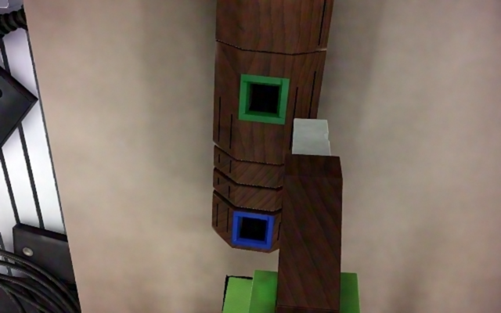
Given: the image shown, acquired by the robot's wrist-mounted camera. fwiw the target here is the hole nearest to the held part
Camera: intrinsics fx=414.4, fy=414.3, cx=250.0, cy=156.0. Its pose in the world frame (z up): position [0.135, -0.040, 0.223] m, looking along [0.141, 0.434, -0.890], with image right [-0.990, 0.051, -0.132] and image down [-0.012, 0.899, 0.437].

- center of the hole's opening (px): (263, 99)
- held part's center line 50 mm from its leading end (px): (310, 212)
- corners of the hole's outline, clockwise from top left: (248, 82), (280, 85), (277, 116), (246, 113)
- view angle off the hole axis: 19 degrees
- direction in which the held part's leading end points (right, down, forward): [0.11, -0.51, 0.85]
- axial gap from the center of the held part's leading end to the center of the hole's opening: 26.6 mm
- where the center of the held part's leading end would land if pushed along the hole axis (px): (309, 106)

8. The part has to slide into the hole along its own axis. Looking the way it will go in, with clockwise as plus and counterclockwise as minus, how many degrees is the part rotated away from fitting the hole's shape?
-4°

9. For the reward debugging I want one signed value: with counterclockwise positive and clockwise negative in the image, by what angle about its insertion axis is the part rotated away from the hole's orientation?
4°

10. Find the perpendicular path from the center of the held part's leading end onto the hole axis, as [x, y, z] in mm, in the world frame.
[20.3, -3.0, 0.0]

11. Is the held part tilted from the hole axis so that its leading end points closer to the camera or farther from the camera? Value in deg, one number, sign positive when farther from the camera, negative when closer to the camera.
-5

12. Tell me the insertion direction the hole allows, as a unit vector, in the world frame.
[0.00, 0.00, -1.00]

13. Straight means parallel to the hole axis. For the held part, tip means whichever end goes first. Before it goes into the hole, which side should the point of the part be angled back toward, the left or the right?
It should be angled back toward the right.

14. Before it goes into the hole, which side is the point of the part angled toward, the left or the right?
It's angled toward the left.

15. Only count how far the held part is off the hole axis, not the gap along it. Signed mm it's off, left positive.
-20.5 mm

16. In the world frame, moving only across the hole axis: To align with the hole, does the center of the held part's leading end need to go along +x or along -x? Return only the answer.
+x
